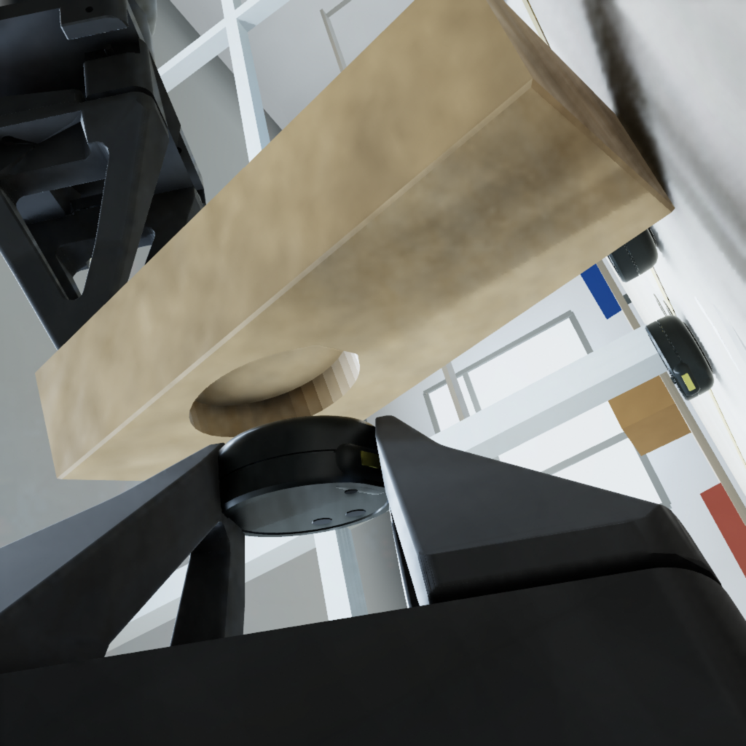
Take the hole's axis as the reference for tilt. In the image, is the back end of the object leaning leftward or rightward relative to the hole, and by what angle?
Leftward, 11°
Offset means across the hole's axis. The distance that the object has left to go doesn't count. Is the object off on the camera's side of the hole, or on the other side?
the camera's side
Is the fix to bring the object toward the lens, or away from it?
Away from the lens, 20.7 mm.
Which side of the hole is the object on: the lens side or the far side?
the lens side
